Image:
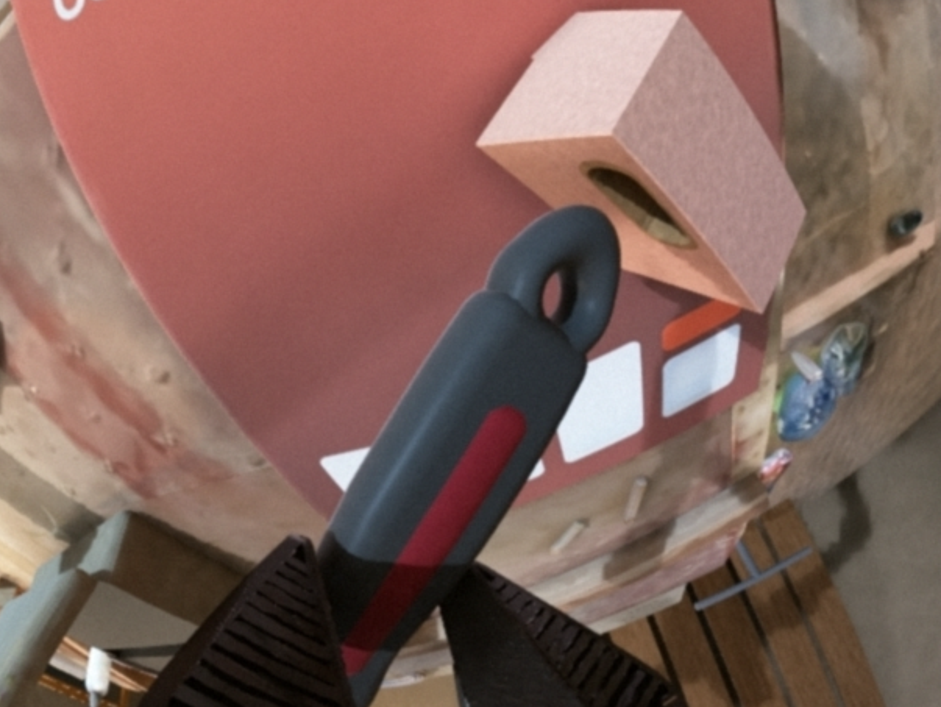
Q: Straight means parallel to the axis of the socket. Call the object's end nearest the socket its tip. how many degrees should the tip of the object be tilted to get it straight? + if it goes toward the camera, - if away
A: +10°

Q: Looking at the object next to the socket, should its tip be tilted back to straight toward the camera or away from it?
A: Its tip should be tilted back toward the camera.

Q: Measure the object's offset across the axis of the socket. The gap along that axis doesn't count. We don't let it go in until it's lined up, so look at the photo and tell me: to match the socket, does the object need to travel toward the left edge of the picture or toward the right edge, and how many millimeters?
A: Toward the right edge, 7.3 mm

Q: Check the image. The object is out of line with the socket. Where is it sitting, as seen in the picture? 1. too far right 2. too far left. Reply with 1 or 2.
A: 2

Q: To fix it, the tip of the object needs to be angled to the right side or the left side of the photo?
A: It needs to be angled to the right side.
